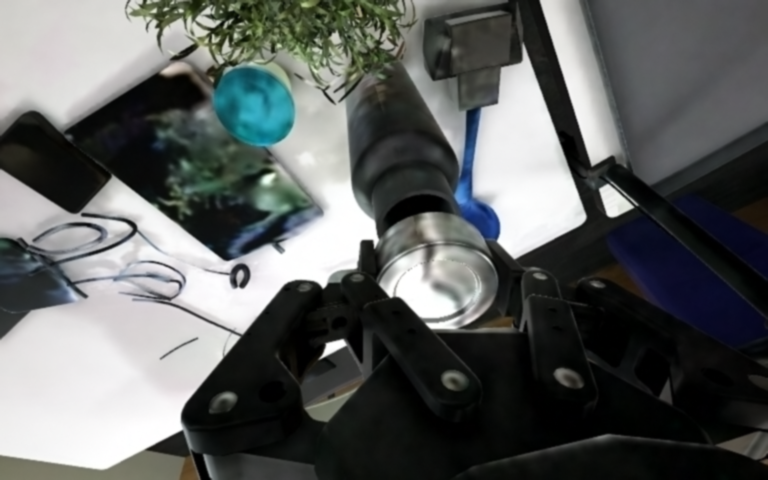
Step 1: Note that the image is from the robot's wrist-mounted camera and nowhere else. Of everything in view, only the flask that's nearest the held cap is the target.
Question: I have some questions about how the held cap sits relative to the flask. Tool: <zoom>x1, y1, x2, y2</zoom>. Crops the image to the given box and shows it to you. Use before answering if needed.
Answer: <zoom>350, 130, 560, 340</zoom>
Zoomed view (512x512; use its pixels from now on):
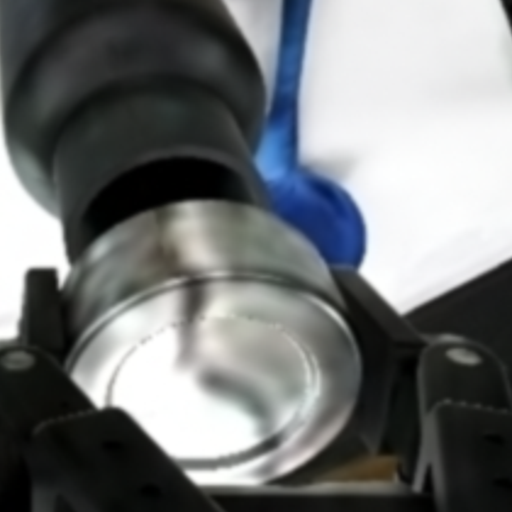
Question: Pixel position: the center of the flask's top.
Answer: (169, 235)
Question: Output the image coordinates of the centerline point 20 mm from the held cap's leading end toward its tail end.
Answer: (208, 386)
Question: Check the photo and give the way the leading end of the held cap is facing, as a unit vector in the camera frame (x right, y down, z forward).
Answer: [-0.05, -0.58, 0.81]
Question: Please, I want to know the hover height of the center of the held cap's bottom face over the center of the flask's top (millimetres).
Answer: 26.8 mm
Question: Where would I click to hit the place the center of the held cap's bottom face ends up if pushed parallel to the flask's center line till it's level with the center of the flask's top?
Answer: (166, 235)
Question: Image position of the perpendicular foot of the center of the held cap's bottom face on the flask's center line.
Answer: (195, 317)
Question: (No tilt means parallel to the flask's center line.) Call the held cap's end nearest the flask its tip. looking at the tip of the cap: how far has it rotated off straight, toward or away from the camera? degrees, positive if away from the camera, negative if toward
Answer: +7°
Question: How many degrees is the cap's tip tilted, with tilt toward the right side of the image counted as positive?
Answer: 2°
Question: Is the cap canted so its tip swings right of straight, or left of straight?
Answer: Right
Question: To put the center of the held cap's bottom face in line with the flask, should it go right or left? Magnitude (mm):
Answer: right, 0.6 mm
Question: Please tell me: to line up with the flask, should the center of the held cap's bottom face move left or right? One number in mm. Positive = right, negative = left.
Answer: 0.6
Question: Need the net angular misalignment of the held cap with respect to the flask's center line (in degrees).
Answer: 7°
